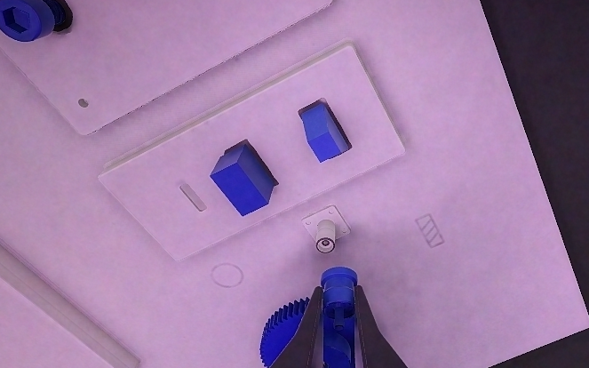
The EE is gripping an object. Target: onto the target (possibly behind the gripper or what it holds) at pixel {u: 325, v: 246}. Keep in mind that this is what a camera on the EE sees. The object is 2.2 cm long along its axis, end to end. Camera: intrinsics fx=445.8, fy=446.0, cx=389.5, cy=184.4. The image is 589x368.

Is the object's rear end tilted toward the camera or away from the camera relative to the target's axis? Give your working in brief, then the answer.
If it were straight, the object would be seen about 40° from end-on
It's seen about 56° from end-on
Its rear end leans 56 - 40 = 16° away from the camera, so its leading end points toward the camera
Answer: away
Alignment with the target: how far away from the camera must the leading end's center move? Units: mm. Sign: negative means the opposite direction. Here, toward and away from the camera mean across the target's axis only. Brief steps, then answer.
Leading end at [339, 276], target at [325, 246]
Gap along the axis ≈ 21.3 mm
Pushed straight on, it lands at [339, 245]
Its miss has a component of 1.1 px toward the camera
Scale that way ≈ 1.83 px/mm
Offset = 1.1 / 1.83 = 0.6 mm
Answer: 0.6
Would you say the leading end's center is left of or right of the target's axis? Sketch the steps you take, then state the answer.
Leading end at [339, 276], target at [325, 246]
Gap along the axis ≈ 21.3 mm
Pushed straight on, it lands at [339, 245]
Its miss has a component of 13.7 px right
Scale that way ≈ 2.27 px/mm
Offset = 13.7 / 2.27 = 6.0 mm
Answer: right
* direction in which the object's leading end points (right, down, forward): [-0.08, -0.70, 0.71]
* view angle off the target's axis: 37°
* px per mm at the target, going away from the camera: 1.8
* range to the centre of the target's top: 20.1 cm
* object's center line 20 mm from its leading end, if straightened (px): [339, 313]
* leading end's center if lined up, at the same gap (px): [324, 278]
